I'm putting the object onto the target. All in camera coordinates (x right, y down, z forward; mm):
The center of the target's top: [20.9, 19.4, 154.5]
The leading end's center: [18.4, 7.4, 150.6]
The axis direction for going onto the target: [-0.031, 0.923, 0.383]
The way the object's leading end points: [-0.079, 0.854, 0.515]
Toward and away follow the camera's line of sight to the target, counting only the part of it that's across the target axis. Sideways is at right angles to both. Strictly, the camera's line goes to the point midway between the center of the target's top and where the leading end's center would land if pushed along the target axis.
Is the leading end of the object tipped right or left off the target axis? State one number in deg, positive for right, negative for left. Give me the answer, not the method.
-4
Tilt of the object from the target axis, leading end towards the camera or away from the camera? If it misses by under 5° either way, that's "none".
Away
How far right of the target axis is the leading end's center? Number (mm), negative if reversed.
-3
